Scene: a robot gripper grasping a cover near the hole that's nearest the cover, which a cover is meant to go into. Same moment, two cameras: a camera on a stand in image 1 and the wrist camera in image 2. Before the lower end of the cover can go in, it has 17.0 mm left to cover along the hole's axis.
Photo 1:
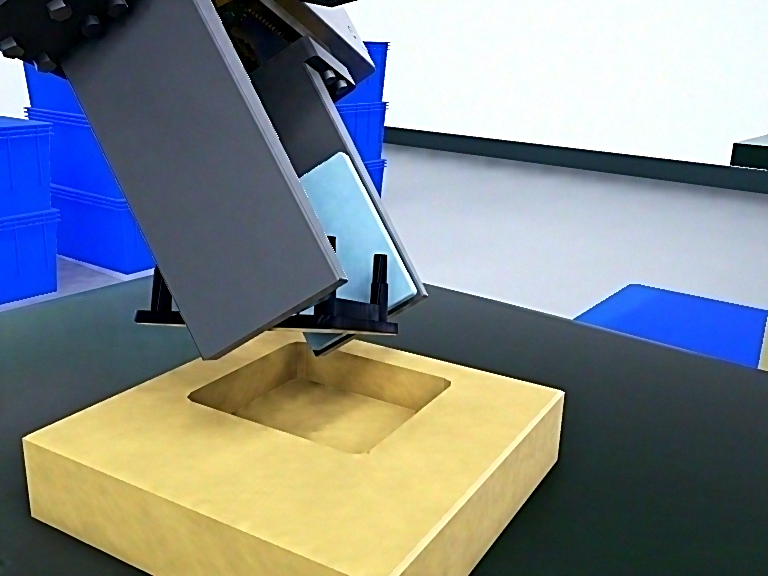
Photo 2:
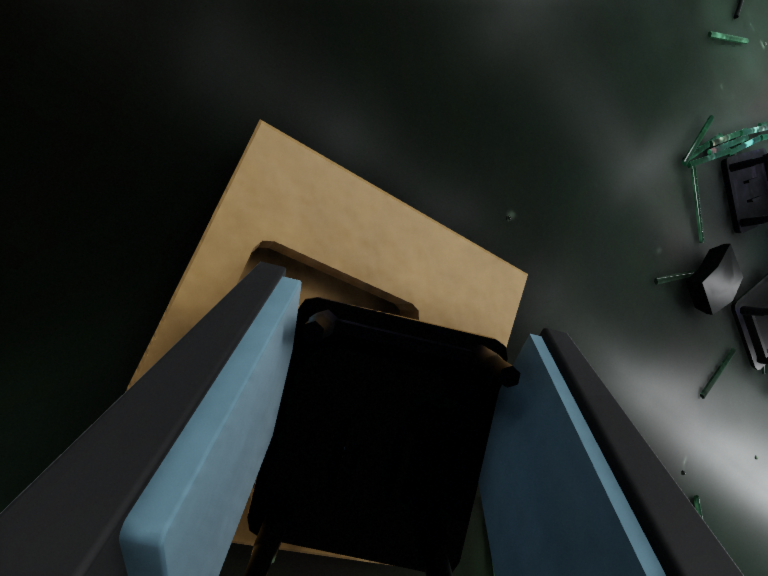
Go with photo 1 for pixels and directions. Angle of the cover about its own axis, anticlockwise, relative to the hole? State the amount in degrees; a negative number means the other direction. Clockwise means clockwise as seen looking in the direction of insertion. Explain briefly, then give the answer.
Across its leading end, its midline runs from [185, 326] to [370, 332]
Matched to the hole, that would run from [195, 327] to [362, 332]
So it's rolled about 9° anticlockwise
Final answer: 9

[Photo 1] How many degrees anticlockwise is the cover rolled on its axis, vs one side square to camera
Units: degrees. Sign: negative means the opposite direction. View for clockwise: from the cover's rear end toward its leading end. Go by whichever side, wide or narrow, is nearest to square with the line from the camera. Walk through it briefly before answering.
Across its leading end, its midline runs from [185, 326] to [370, 332]
Square to the camera, that would run from [166, 325] to [377, 333]
So it's rolled about 29° clockwise
Final answer: -29

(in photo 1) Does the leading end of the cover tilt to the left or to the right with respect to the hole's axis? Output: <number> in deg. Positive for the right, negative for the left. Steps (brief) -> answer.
Leading end at [273, 329]
10 mm back along its center line: [276, 282]
If it were straight, that would be at [273, 284]
The difference has a component of 2.3 px to the right
At about 4.81 px/mm, that's 2.3 / 4.81 = 0.5 mm
Its rear end leans asin(0.5 / 10) = 3° that way, so its leading end points to the left
Final answer: -3

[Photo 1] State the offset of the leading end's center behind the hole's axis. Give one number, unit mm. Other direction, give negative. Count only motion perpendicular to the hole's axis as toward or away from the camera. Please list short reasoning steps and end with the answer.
Photo 1: leading end at [273, 329], hole at [323, 389]
Photo 2: leading end at [378, 431], hole at [309, 371]
Let g be the gap along the axis, d the offset away from photo 1's camera, and s the offset to the right in photo 1
s ≈ -10.8 mm
In photo 1 it looks 12.5 mm out along the axis: 0.91 g + 0.42 d + 0.01 s = 12.5
In photo 2 it looks 0.8 mm across the axis (down is positive): 0.81 d - 0.58 s = 0.8
Solving: g = 17.0 mm, d = -6.7 mm
Final answer: -6.7

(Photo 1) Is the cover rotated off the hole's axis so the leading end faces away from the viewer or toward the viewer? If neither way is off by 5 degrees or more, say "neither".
toward

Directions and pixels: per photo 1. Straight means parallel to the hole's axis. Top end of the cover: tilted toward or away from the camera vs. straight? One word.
away
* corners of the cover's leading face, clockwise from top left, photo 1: [126, 323], [329, 329], [403, 335], [233, 329]
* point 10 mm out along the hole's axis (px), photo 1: [324, 348]
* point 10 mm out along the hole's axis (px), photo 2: [321, 380]
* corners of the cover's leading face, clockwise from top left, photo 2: [302, 291], [508, 341], [453, 568], [245, 524]
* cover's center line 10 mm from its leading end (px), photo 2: [380, 456]
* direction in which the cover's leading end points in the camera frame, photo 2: [-0.04, 0.00, 1.00]
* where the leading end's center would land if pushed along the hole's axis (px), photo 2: [349, 407]
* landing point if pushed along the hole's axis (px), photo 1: [274, 402]

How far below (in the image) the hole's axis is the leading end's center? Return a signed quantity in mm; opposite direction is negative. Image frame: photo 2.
8.8

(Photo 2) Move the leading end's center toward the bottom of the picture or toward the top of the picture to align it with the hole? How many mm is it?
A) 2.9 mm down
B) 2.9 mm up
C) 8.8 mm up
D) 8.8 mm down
C
